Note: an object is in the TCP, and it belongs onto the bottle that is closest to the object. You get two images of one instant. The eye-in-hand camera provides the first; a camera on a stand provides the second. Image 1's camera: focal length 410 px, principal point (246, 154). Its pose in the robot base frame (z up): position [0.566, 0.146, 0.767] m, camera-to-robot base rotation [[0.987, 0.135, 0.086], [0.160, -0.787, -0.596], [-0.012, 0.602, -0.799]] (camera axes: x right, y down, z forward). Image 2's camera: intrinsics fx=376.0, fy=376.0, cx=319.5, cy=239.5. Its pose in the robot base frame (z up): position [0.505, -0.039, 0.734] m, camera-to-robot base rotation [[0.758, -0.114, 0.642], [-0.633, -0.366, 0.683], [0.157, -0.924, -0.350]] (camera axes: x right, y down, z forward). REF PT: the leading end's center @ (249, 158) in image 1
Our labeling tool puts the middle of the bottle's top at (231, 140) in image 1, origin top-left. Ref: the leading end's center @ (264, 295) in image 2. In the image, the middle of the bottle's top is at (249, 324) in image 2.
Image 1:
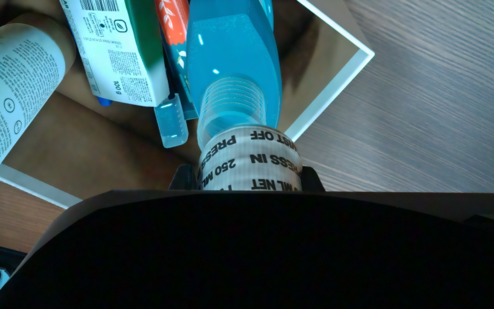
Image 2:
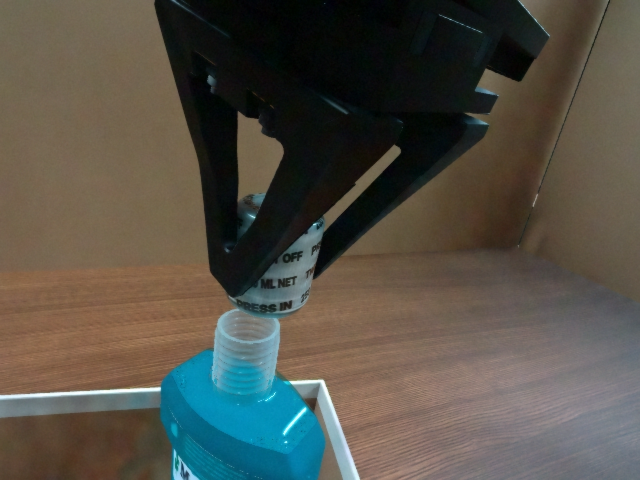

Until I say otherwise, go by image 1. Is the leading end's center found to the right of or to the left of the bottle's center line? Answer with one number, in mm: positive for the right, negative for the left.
+6.5

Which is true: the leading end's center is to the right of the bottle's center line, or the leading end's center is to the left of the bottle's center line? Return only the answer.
right

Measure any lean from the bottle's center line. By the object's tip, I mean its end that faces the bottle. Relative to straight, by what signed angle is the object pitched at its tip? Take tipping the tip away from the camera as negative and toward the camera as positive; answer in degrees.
+5°

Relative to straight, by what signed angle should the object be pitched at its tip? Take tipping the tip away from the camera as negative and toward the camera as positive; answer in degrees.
-5°

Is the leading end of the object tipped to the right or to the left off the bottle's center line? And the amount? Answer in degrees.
left, 1°
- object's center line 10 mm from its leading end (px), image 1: (250, 180)
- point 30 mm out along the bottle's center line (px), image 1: (226, 199)
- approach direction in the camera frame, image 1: [0.01, -0.60, 0.80]
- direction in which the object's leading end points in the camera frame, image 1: [0.00, -0.67, 0.75]
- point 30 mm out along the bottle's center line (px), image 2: (257, 252)
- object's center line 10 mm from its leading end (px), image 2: (269, 272)
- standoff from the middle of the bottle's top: 10.5 mm
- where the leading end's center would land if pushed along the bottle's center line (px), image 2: (262, 318)
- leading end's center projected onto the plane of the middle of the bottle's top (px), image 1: (250, 140)
